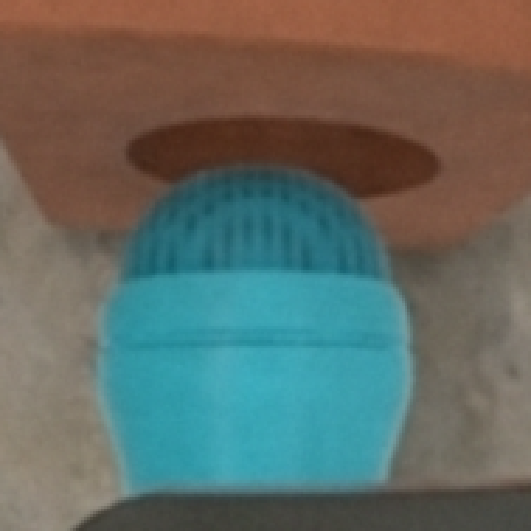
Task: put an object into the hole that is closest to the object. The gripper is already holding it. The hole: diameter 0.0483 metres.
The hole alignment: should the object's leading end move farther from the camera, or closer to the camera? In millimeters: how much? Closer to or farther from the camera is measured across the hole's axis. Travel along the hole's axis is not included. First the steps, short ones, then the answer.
Leading end at (254, 172), hole at (283, 165)
Gap along the axis ≈ 0.3 mm
Pushed straight in, it lands at (254, 170)
Its miss has a component of 6.9 px farther from the camera
Scale that way ≈ 1.66 px/mm
Offset = 6.9 / 1.66 = 4.2 mm
=> 4.2 mm closer
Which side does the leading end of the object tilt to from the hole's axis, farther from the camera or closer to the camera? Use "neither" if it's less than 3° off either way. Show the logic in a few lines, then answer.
If it were straight, the object would be seen about 75° from end-on
It's seen about 75° from end-on
Its rear end leans 75 - 75 = 0°
=> neither
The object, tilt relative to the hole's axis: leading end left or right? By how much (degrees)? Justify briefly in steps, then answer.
Leading end at (254, 172)
30 mm back along its center line: (254, 365)
If it were straight, that would be at (243, 365)
The difference has a component of 10.8 px right
At about 6.62 px/mm, that's 10.8 / 6.62 = 1.6 mm
Its rear end leans asin(1.6 / 30) = 3° that way, so its leading end points left
=> 3° left
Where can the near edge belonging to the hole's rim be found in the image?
(288, 116)
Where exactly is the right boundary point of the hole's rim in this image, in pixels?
(440, 173)
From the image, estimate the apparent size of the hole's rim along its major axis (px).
318
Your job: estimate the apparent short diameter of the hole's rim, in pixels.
84
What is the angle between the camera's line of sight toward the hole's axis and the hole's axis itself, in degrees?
75
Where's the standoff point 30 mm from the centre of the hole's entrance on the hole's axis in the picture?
(273, 362)
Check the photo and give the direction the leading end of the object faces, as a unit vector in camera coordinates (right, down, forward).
[0.00, -0.98, 0.22]
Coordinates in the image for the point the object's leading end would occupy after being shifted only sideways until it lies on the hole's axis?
(283, 167)
